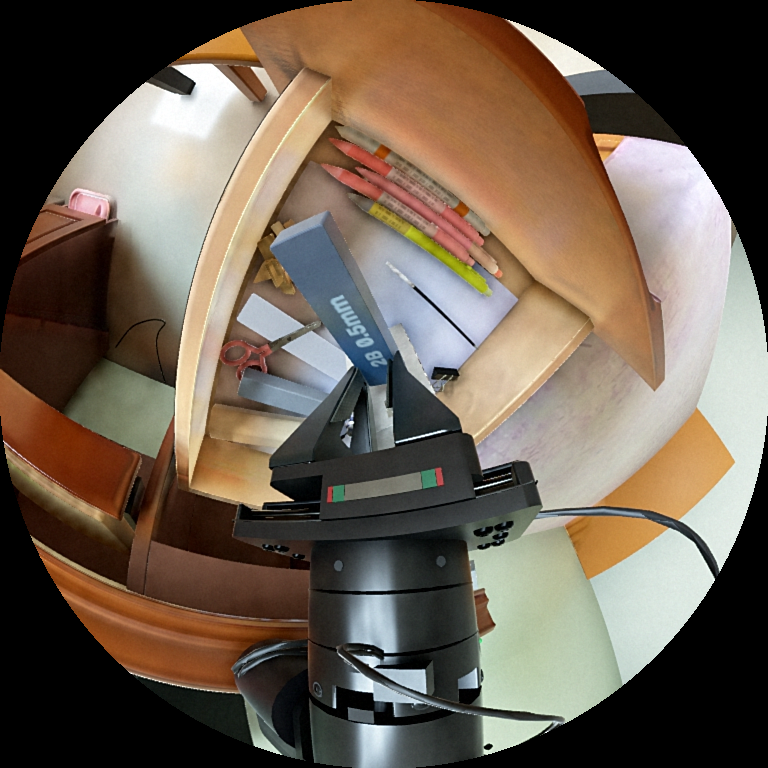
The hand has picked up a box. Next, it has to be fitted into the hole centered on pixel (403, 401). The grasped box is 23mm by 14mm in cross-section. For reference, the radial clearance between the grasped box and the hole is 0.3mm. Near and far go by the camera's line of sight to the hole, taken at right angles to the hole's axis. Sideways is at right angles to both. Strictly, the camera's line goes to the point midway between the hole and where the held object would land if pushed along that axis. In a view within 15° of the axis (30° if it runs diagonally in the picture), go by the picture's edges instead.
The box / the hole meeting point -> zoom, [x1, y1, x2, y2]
[270, 230, 490, 450]
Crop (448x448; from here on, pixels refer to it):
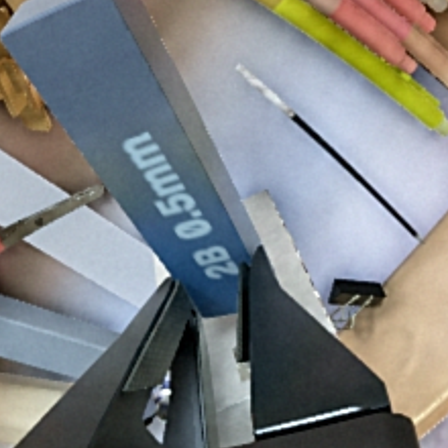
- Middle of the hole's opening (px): (271, 348)
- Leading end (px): (239, 295)
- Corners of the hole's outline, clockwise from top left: (232, 348), (301, 315), (314, 349), (241, 383)
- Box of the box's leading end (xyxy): [202, 270, 276, 320]
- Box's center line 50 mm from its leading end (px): (171, 181)
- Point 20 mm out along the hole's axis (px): (244, 306)
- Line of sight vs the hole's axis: 44°
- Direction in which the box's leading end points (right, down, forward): [0.33, 0.51, 0.80]
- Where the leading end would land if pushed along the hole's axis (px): (255, 321)

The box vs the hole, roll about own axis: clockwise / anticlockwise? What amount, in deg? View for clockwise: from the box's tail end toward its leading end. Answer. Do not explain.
Clockwise, 18°

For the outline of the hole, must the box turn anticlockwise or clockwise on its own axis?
Anticlockwise

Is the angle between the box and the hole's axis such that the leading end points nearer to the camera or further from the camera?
Further

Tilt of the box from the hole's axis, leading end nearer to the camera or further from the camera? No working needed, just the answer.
Further

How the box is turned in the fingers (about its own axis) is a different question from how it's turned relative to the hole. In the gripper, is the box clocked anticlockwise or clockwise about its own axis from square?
Clockwise

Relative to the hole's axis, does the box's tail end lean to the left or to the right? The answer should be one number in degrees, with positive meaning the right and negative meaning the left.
1

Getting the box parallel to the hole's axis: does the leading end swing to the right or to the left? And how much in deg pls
Right, 1°

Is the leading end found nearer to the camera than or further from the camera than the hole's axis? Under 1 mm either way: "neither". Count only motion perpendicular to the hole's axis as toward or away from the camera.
Further

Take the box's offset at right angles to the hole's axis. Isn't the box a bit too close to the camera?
No

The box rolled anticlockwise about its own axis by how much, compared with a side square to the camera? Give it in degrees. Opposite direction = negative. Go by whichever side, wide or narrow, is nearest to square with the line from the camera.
-27
